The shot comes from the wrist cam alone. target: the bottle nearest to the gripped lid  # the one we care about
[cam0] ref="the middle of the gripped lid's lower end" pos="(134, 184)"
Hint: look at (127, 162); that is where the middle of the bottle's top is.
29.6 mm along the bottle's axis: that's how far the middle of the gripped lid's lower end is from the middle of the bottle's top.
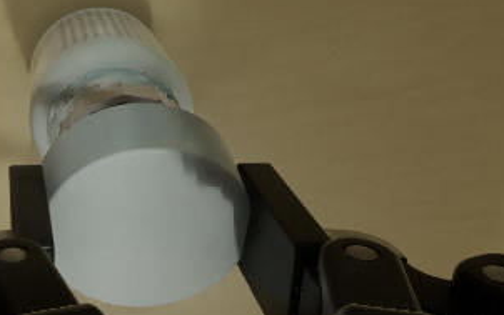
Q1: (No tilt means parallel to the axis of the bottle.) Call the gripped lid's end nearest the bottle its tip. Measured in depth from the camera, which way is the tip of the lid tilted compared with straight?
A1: Toward the camera

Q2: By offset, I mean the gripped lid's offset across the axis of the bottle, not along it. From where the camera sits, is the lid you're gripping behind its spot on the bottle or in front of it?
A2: In front

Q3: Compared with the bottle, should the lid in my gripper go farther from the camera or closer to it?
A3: It should go farther from the camera.
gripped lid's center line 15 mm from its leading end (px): (144, 228)
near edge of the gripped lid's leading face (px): (107, 106)
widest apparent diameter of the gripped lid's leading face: 198 px
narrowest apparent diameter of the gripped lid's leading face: 152 px
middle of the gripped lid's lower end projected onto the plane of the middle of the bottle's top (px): (120, 139)
